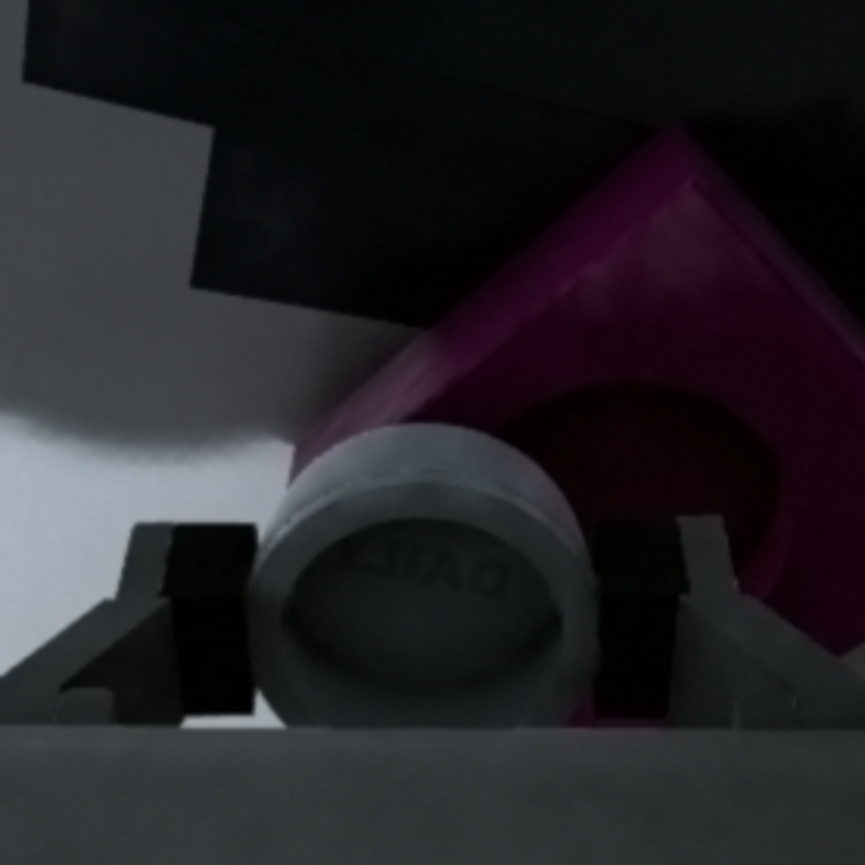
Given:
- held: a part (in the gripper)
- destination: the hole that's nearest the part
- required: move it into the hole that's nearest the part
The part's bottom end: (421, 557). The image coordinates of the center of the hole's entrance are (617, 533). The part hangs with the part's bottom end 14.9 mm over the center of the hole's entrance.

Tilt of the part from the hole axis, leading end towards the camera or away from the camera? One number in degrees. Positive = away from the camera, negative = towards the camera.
1
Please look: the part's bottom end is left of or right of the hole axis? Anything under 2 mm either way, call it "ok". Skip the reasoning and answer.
Left
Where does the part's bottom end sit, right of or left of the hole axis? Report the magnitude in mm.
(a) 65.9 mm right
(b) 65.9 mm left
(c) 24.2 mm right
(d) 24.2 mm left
d
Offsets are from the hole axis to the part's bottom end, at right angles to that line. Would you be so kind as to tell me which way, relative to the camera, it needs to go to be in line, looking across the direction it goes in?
Away from the camera
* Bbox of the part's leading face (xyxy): [268, 418, 577, 684]
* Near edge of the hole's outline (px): (618, 381)
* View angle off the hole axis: 30 deg
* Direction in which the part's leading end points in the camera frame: [0.12, -0.53, 0.84]
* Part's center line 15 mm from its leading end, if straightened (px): (417, 624)
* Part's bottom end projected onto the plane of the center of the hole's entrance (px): (425, 497)
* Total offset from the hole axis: 25.0 mm
